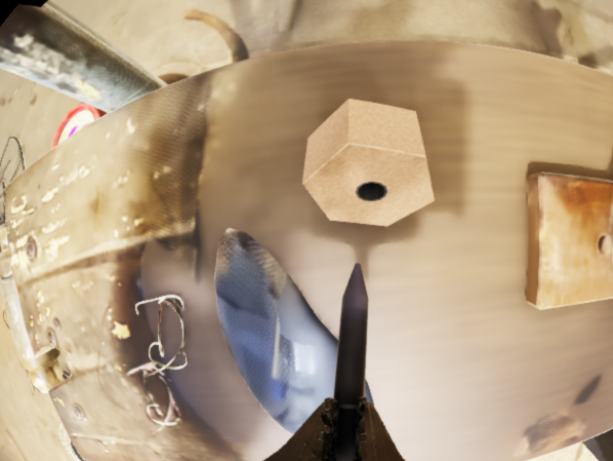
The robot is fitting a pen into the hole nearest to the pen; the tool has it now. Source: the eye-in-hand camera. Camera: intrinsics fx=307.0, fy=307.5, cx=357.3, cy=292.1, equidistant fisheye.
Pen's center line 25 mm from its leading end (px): [353, 334]
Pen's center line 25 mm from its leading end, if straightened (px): [358, 333]

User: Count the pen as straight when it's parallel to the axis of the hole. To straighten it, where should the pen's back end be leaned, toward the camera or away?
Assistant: It should be leaned toward the camera.

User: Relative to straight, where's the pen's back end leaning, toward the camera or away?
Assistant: It's leaning away from the camera.
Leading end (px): [357, 264]
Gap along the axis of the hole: 32 mm
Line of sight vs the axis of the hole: 51 degrees
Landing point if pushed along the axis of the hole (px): [356, 192]

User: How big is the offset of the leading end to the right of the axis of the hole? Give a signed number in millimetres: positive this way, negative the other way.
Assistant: -6

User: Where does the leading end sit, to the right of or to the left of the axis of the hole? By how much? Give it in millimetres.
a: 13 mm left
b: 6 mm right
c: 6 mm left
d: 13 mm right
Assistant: c
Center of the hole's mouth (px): [371, 191]
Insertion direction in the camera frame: [-0.01, -0.94, 0.35]
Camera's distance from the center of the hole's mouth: 12.6 cm
